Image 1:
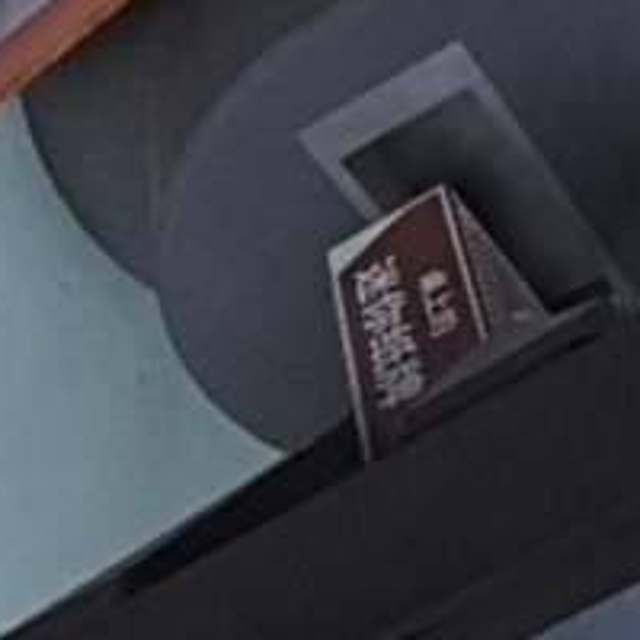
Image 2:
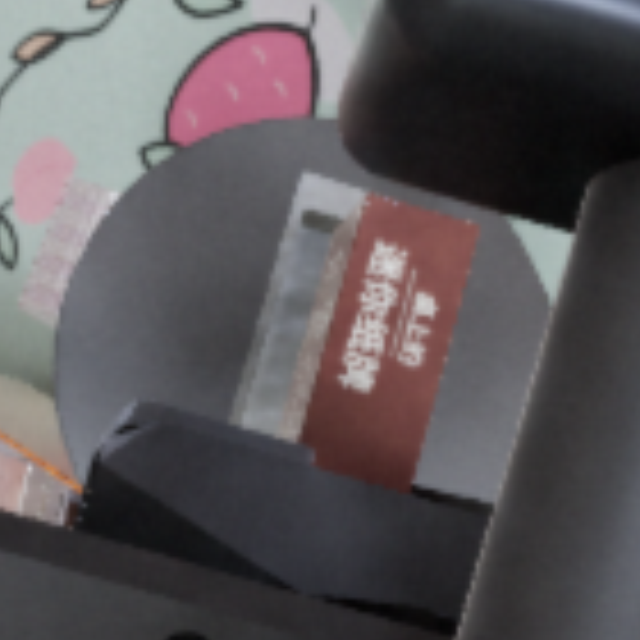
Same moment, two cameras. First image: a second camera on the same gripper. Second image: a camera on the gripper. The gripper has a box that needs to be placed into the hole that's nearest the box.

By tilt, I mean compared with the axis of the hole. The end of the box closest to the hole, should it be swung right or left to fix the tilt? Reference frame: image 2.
It should be swung left.
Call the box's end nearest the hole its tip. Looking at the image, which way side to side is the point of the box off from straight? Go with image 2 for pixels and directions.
Right
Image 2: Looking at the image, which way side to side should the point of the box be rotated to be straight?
Left
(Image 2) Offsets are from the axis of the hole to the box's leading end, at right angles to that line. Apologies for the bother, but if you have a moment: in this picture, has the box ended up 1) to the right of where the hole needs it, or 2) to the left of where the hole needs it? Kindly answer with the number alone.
1
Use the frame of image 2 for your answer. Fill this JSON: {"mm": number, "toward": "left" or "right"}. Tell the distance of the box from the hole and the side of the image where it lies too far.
{"mm": 2.1, "toward": "right"}
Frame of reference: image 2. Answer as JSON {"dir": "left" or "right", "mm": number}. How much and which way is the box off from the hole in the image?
{"dir": "right", "mm": 2.1}
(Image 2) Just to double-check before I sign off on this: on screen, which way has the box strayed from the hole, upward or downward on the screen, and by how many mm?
Downward, 6.7 mm
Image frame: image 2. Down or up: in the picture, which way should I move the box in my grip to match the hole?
up
